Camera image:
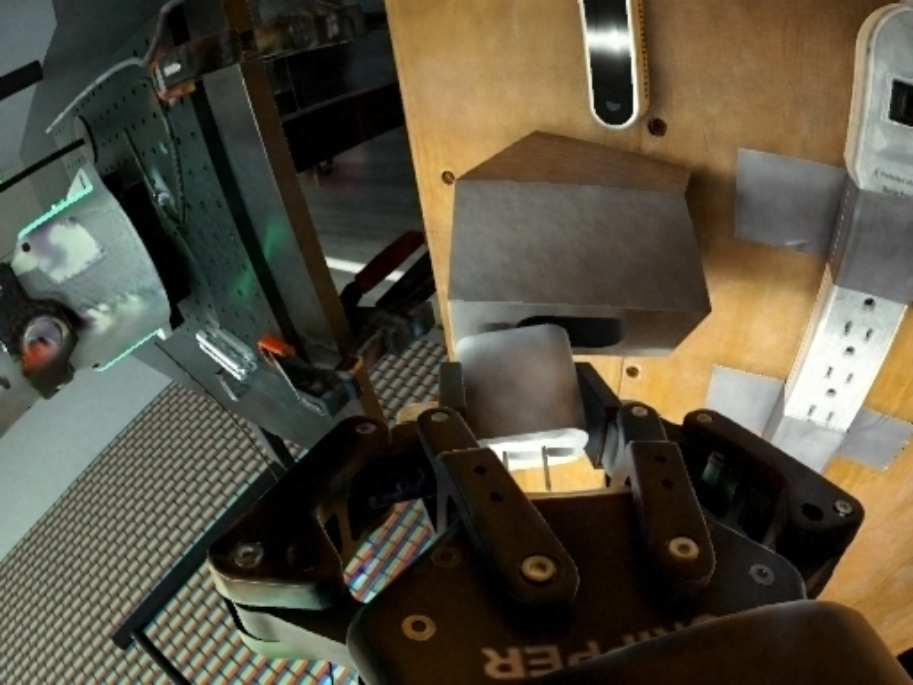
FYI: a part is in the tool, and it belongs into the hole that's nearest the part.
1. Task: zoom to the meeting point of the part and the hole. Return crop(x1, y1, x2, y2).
crop(290, 220, 690, 620)
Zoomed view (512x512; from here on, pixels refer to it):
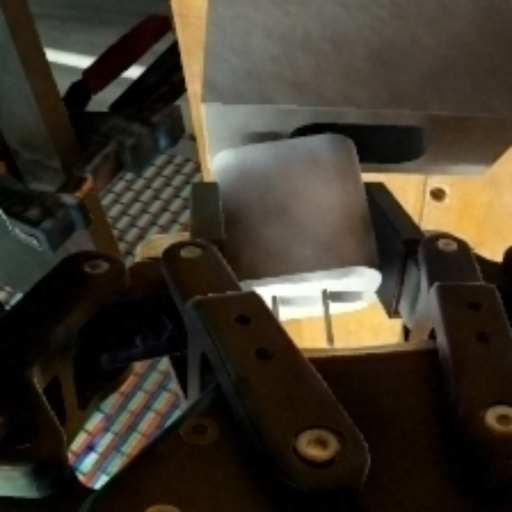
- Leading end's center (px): (284, 168)
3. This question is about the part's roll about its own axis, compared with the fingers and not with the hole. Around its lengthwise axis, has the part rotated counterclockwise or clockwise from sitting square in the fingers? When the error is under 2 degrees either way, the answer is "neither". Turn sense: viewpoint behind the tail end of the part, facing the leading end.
Counterclockwise
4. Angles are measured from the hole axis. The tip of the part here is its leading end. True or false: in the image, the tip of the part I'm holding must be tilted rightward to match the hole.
True
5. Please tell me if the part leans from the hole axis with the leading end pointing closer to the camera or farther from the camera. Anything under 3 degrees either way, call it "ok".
Farther
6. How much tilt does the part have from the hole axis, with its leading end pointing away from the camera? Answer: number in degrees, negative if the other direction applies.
15
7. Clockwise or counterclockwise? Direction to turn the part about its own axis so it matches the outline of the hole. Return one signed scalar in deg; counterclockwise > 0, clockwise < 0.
-10
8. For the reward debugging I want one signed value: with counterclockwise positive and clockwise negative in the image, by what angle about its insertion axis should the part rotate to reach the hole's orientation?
-10°
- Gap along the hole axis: 7 mm
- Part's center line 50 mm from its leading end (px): (302, 328)
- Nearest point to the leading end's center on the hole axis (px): (361, 167)
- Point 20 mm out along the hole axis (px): (363, 209)
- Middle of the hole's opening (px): (360, 144)
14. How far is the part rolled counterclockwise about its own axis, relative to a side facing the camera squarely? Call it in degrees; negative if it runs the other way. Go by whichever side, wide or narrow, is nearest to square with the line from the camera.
2
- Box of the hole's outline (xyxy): [287, 122, 435, 163]
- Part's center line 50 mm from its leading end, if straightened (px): (282, 341)
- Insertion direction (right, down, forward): [0.05, -0.92, 0.39]
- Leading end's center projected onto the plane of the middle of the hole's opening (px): (284, 145)
